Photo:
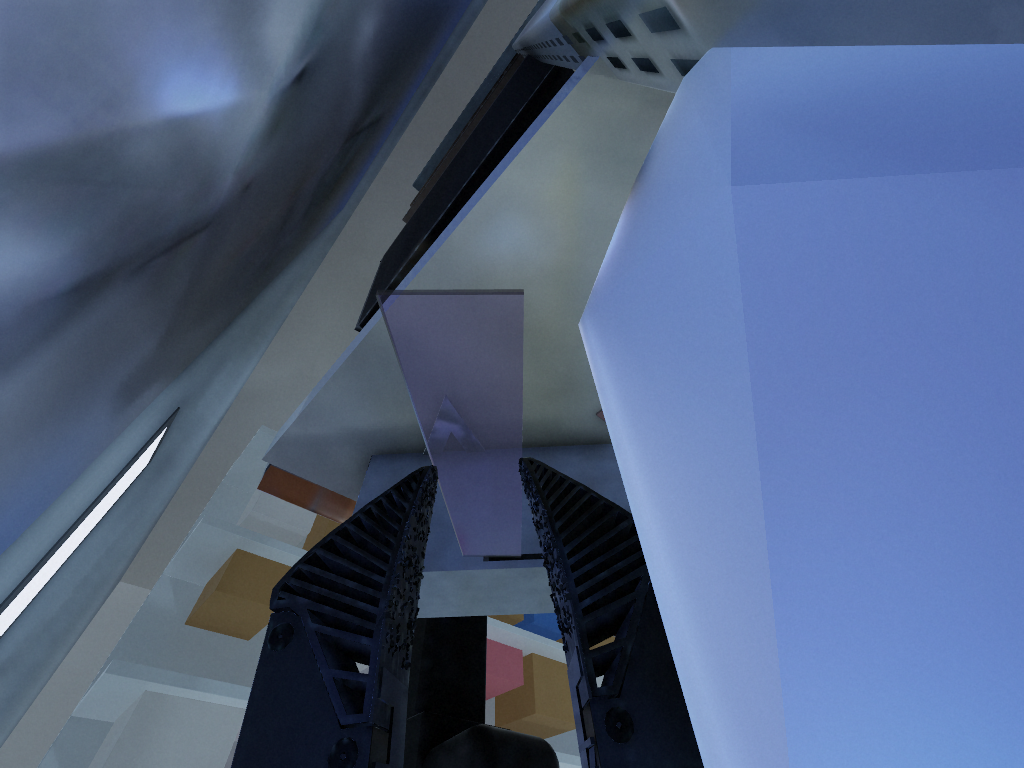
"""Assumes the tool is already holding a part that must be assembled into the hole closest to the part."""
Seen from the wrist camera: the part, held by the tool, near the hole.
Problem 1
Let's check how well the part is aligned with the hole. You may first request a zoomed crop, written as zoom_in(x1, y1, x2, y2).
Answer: zoom_in(350, 350, 620, 620)
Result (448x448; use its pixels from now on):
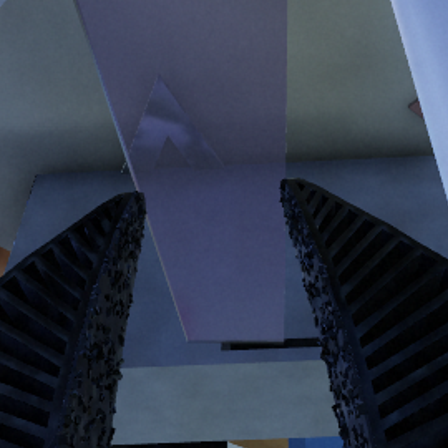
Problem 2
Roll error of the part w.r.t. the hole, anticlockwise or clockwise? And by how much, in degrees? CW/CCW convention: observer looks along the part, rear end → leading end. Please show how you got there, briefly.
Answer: Across its leading end, its midline runs from (187, 340) to (284, 341)
Matched to the hole, that would run from (187, 342) to (284, 339)
So it's rolled about 2° clockwise
=> clockwise, 2°
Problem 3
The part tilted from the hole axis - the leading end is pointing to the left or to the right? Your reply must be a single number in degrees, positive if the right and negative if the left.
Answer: -1
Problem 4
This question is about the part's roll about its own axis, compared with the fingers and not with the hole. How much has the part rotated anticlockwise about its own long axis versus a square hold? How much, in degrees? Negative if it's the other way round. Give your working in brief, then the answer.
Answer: Across its leading end, its midline runs from (187, 340) to (284, 341)
Square in the fingers, that would run from (187, 345) to (283, 336)
So it's rolled about 6° clockwise
=> -6
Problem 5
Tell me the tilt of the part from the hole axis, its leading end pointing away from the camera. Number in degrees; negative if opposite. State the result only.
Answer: 13
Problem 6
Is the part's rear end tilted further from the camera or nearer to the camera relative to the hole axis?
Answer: nearer
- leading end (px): (235, 340)
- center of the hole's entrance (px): (278, 343)
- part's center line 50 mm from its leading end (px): (225, 274)
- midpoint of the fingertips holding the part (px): (210, 166)
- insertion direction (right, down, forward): [0.05, 0.79, 0.62]
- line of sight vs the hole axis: 30°
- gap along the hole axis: 3.1 mm
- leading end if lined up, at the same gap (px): (278, 338)
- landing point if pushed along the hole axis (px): (236, 346)
